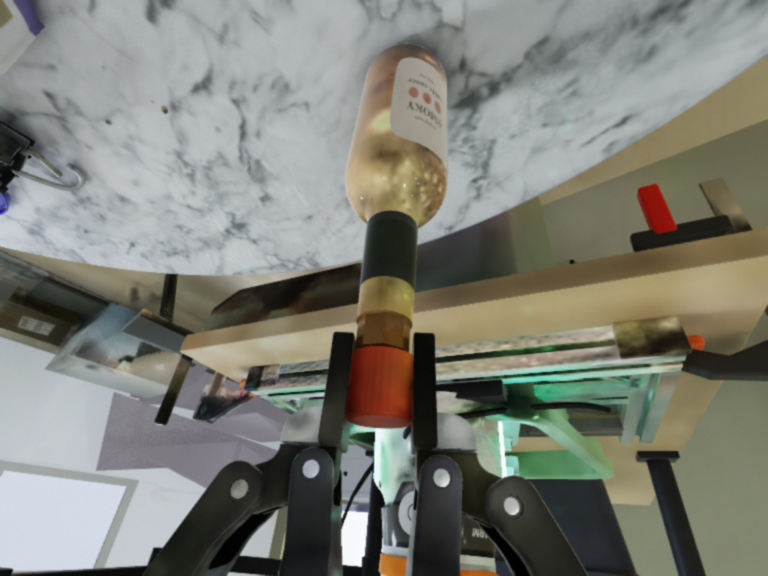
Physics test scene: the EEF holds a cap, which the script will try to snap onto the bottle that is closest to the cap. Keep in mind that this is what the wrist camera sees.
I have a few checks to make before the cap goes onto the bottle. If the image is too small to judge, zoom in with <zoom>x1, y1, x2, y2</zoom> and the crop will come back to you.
<zoom>320, 300, 440, 420</zoom>
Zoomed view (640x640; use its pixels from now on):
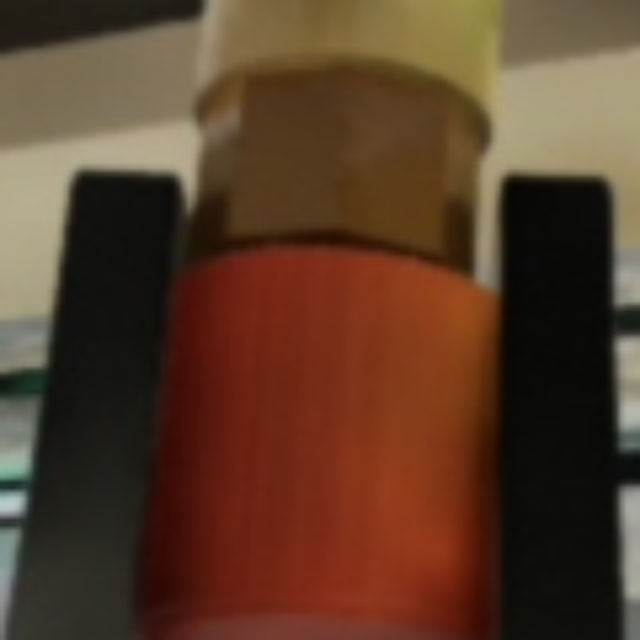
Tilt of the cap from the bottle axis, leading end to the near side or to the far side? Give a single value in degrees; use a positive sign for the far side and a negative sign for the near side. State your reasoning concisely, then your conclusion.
Leading end at (341, 313)
20 mm back along its center line: (318, 626)
If it were straight, that would be at (317, 624)
The difference has a component of 1.9 px to the far side
At about 4.13 px/mm, that's 1.9 / 4.13 = 0.5 mm
Its rear end leans asin(0.5 / 20) = 1° that way, so its leading end points to the near side
=> -1
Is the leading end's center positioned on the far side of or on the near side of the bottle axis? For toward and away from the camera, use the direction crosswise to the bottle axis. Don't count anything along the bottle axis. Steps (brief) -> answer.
Leading end at (341, 313), bottle at (330, 289)
Gap along the axis ≈ 0.7 mm
Pushed straight on, it lands at (342, 303)
Its miss has a component of 12.8 px to the far side
Scale that way ≈ 5.95 px/mm
Offset = 12.8 / 5.95 = 2.2 mm
=> far side
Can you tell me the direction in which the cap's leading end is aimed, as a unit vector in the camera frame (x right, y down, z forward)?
[0.07, -0.85, 0.53]
